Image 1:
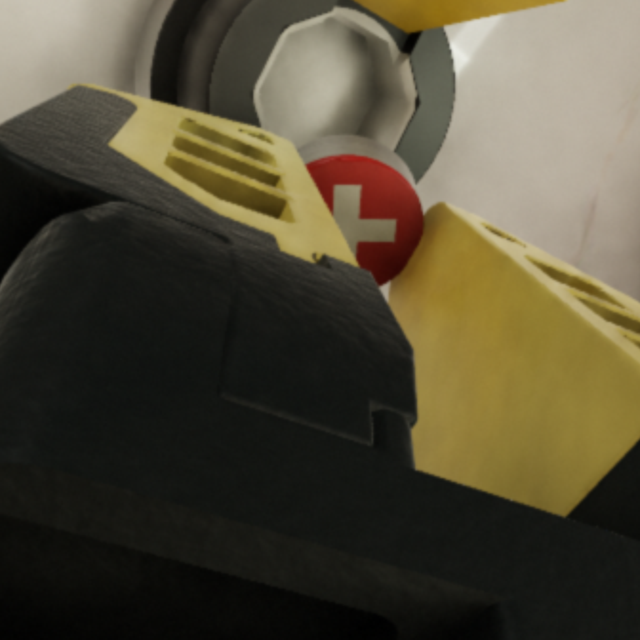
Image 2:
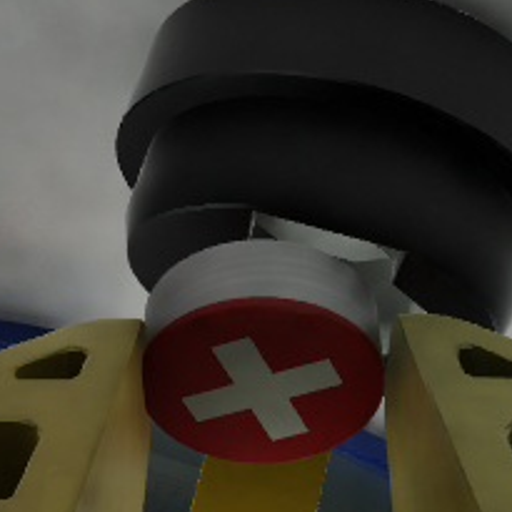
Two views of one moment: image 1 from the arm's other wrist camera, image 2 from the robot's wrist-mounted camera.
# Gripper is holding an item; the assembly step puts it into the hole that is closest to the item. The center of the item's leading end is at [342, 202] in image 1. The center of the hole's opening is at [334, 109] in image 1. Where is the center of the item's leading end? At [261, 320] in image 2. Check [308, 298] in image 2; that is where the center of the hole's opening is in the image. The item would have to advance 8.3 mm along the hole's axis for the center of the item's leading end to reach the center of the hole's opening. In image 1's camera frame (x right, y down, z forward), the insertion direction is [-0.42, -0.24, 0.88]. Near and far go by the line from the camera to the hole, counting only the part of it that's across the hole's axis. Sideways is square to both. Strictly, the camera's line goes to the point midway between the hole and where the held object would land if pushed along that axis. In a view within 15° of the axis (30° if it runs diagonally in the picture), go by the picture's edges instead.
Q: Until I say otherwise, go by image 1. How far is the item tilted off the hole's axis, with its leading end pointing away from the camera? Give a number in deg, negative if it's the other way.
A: 12

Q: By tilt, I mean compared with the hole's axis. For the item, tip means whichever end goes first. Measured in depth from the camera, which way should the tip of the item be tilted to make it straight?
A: Toward the camera

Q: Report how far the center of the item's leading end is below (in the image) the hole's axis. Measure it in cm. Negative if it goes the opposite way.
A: 1.14

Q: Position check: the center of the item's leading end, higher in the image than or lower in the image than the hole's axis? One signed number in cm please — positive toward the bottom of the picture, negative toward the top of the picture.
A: 1.14

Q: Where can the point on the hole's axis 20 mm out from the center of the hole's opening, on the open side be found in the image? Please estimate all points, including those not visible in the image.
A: [393, 137]

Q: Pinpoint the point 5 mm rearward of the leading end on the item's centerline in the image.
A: [343, 219]

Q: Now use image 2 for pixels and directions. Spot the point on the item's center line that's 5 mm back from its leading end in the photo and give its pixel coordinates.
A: [261, 363]

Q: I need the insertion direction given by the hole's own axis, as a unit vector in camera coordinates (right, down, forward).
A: [0.25, -0.78, 0.57]

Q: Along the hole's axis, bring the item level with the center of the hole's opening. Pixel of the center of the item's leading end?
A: [281, 242]

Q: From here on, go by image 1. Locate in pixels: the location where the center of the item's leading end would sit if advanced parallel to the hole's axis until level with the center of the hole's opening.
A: [320, 187]
